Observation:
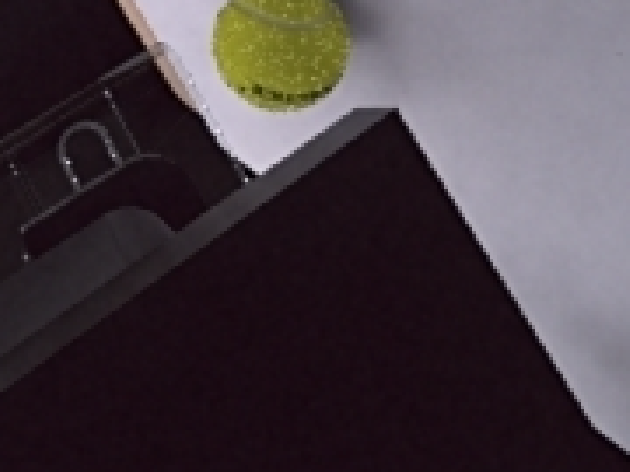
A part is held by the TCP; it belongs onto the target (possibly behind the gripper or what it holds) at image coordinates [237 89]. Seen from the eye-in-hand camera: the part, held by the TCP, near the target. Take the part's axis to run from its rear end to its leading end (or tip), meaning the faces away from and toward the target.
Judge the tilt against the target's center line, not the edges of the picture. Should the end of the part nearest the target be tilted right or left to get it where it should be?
left

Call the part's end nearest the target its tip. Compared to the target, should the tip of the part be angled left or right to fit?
Left.
